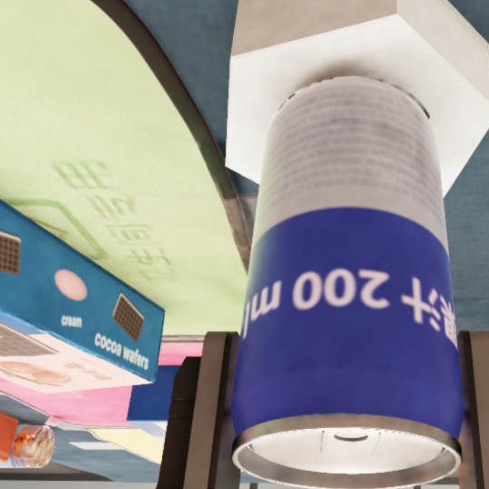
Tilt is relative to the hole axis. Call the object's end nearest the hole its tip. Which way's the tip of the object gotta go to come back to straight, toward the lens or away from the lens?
Toward
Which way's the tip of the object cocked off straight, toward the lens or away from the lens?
Away
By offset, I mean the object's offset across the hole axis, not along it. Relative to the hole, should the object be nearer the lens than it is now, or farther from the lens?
Farther
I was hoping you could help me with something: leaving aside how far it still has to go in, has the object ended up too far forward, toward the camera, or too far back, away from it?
forward
